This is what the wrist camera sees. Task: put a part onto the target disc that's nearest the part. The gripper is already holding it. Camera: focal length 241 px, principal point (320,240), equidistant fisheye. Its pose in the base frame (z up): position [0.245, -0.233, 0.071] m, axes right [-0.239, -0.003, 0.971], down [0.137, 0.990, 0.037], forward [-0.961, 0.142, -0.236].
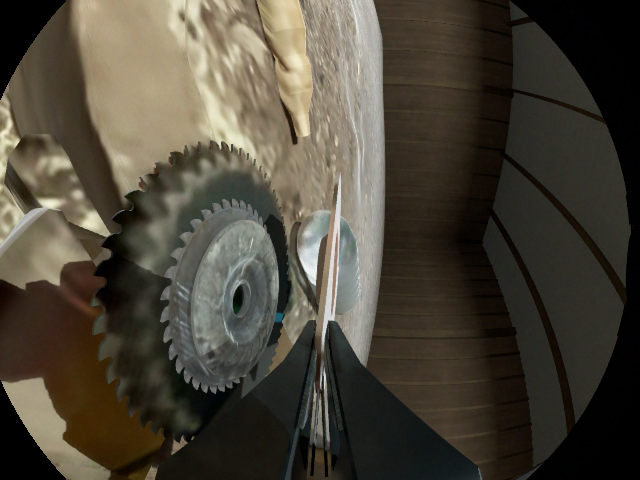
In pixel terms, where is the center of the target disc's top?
(248,297)
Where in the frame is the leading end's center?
(320,271)
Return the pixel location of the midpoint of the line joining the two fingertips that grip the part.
(320,332)
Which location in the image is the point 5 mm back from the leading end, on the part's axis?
(329,272)
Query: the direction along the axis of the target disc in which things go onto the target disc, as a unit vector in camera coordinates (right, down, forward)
[-0.97, -0.04, 0.24]
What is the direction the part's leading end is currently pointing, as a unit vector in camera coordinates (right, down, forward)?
[-0.99, -0.06, 0.11]
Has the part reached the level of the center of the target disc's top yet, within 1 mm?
No
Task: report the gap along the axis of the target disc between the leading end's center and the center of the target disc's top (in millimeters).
37 mm
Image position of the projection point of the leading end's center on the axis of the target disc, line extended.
(311,305)
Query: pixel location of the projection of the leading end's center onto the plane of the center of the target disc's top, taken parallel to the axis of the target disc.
(262,266)
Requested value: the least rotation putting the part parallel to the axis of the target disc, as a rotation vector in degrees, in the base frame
[2, 7, 0]
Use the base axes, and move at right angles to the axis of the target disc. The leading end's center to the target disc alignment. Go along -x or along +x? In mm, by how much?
+x, 19 mm
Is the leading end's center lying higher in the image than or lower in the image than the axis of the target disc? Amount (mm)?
Higher, 19 mm
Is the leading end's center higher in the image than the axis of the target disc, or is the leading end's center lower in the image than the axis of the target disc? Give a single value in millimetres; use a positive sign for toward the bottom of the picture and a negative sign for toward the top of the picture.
-19
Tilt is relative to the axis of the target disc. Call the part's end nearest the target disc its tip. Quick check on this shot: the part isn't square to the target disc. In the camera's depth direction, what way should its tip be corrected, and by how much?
Away from the camera, 7.4°
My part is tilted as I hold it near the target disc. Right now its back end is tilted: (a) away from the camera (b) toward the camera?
a
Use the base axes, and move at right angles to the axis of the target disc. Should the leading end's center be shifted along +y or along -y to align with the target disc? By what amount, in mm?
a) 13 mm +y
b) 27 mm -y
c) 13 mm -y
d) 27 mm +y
a
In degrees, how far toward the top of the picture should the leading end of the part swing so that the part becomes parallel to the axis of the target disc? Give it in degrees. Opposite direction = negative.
0.5
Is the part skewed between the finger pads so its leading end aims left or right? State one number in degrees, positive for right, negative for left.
-83.2
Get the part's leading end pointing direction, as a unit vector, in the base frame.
[0.12, -0.04, -0.99]
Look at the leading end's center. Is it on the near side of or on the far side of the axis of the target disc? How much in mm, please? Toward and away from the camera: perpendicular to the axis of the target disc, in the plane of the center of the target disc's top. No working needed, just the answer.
Far side, 13 mm
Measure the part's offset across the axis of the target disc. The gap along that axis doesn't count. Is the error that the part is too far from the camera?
Yes
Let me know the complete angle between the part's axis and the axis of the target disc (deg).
7.4°
